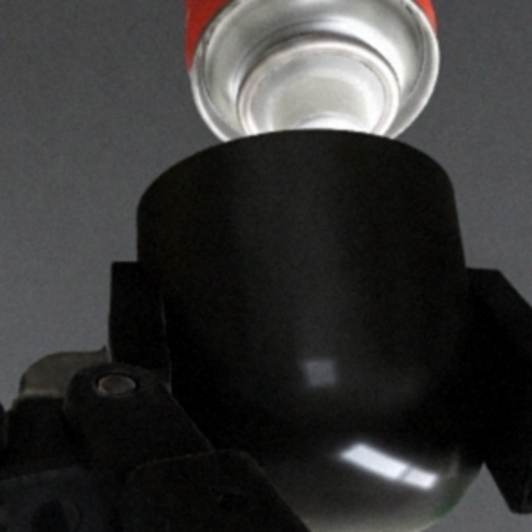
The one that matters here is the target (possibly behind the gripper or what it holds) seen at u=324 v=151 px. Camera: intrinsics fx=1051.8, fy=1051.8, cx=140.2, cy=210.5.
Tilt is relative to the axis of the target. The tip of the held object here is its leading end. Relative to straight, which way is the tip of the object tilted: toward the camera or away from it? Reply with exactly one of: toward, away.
toward

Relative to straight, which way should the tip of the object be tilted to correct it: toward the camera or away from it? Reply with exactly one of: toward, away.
away

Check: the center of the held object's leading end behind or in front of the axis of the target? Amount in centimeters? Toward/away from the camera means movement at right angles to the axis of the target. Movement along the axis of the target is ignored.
in front, 1.09 cm

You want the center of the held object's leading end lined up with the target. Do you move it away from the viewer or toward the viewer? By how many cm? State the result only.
away, 1.09 cm

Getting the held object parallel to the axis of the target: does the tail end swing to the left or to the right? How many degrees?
right, 1 degree

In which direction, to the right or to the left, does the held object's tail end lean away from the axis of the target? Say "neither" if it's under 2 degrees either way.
neither
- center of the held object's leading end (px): (292, 214)
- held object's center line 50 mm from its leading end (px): (319, 520)
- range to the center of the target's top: 20.3 cm
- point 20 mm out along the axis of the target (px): (336, 227)
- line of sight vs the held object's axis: 61 degrees
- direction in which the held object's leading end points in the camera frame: [-0.01, -0.87, 0.49]
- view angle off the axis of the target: 43 degrees
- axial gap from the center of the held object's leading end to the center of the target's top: 2.62 cm
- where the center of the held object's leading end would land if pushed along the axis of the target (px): (281, 113)
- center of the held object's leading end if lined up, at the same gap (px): (340, 253)
